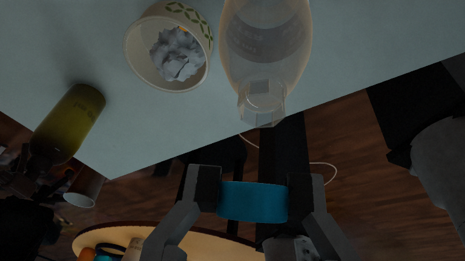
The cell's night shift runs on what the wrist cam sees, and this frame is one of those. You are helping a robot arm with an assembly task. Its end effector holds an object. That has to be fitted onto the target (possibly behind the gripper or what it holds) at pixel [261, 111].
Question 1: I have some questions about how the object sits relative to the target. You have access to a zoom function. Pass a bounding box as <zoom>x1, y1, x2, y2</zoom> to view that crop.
<zoom>110, 31, 340, 261</zoom>
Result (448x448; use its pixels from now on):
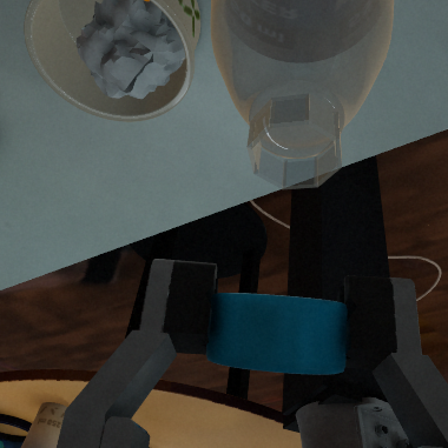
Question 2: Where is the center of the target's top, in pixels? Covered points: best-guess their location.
[294, 157]
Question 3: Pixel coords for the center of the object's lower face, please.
[278, 298]
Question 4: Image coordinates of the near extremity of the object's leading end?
[277, 294]
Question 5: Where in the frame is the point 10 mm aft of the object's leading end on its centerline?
[276, 343]
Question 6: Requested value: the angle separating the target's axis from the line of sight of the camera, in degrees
43°
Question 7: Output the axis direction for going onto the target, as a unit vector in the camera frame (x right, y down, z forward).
[0.10, -0.73, 0.68]
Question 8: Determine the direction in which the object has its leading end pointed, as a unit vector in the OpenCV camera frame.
[0.08, -0.97, 0.23]
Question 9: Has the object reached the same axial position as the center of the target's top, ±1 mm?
No
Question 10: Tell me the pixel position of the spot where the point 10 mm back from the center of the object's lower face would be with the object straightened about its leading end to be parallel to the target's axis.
[276, 338]
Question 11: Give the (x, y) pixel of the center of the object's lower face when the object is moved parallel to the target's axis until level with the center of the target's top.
[285, 183]
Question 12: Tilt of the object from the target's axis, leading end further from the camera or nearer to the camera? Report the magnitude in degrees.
Nearer, 29°
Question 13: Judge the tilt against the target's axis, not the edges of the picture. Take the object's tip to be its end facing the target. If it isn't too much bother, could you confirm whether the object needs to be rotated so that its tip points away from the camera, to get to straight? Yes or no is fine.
Yes
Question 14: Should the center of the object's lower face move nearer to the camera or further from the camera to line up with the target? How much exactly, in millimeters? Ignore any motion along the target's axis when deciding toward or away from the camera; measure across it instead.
Nearer, 10.1 mm
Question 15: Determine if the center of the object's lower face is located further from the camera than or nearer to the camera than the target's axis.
Further
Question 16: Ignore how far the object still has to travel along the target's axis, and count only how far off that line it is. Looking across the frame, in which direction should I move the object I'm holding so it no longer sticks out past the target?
To the right.
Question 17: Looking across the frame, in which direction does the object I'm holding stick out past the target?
To the left.
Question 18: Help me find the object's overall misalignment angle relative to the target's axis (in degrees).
29°
